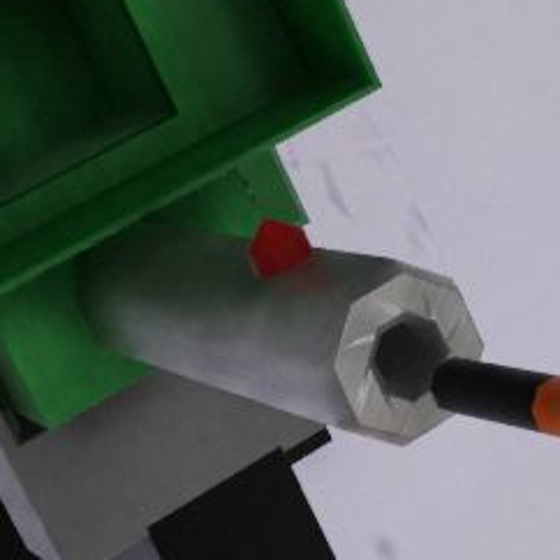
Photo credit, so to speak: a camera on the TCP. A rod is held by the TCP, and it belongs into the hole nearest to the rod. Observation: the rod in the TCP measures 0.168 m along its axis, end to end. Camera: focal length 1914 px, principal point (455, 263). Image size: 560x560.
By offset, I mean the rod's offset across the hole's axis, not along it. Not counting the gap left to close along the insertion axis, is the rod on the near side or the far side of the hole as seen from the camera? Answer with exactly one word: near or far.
far
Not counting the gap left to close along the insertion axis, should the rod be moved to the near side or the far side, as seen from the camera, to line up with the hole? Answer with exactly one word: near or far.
near
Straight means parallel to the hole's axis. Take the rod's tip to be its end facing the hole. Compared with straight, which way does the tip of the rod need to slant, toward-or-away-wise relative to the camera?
Away from the camera
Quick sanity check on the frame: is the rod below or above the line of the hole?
Below
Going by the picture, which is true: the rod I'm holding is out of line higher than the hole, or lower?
lower
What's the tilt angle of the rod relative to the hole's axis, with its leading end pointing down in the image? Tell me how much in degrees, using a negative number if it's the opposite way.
1.5
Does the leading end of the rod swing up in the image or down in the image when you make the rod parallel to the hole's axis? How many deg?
1.5° up
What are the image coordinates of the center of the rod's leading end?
(443, 382)
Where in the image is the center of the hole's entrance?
(410, 356)
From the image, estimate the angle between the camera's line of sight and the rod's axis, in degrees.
30.1
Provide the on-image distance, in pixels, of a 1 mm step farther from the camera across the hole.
6.6
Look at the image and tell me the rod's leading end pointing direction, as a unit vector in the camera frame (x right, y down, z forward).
[-0.50, -0.05, 0.87]
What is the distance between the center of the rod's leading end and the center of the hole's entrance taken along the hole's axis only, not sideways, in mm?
5.8
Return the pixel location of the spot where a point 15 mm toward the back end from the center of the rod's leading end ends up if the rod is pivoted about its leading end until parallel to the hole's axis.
(499, 397)
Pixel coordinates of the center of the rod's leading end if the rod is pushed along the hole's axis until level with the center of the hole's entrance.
(424, 377)
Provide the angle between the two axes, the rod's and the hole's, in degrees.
2.1
